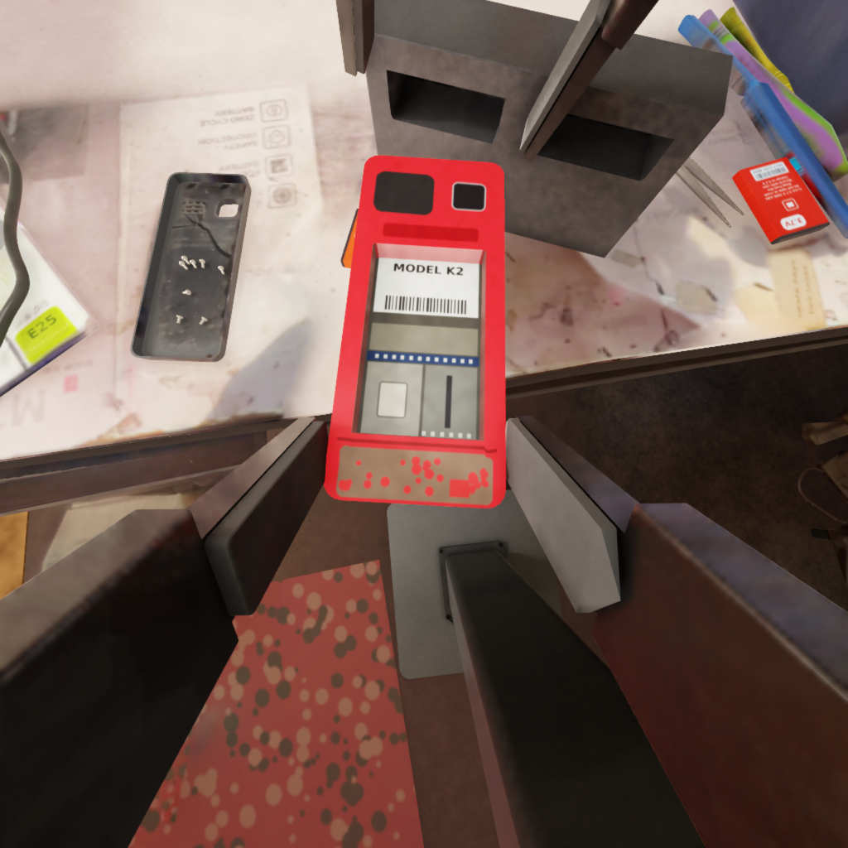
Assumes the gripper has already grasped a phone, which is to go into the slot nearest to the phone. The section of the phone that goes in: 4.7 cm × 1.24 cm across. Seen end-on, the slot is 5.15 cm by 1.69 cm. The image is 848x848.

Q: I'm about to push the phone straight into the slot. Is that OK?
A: Not yet. Tilt the phone's rear end 12 degrees left and 7 degrees away from the camera, pivoting on its leading end. Shift the phone 5 mm left and 18 mm away from the camera. Then push it straight in.

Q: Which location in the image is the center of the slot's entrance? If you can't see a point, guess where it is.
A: (443, 109)

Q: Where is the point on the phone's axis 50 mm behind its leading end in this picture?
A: (426, 300)

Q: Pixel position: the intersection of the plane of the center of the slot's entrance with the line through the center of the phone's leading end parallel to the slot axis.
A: (473, 66)
